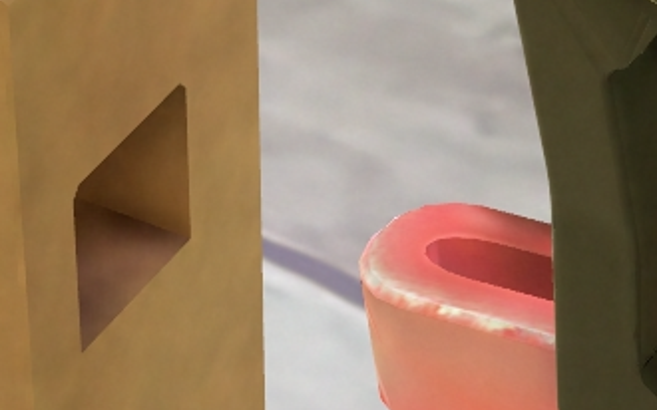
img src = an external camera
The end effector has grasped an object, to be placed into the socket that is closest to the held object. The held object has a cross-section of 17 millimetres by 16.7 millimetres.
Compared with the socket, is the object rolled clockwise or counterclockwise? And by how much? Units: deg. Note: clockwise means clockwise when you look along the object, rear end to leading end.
counterclockwise, 3 degrees

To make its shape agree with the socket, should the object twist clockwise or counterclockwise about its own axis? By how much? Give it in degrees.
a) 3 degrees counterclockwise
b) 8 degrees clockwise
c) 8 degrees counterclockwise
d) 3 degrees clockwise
d

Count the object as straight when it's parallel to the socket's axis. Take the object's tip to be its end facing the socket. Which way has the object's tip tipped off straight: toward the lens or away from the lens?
Away from the lens, by 5°.

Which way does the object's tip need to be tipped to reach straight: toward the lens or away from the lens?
Toward the lens, by 5°.

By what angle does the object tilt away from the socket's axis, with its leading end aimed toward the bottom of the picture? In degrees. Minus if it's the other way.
4

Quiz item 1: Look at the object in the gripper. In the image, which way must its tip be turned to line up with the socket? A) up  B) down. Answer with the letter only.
A

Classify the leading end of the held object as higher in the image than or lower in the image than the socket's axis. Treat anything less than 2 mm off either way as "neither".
neither

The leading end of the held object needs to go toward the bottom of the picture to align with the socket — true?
yes
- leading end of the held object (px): (380, 294)
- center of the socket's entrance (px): (133, 215)
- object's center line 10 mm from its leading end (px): (465, 317)
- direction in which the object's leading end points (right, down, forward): [-0.86, -0.24, 0.45]
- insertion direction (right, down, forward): [-0.88, -0.32, 0.36]

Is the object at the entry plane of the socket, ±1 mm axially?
no
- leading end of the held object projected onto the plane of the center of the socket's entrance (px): (132, 204)
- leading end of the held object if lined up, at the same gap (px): (381, 305)
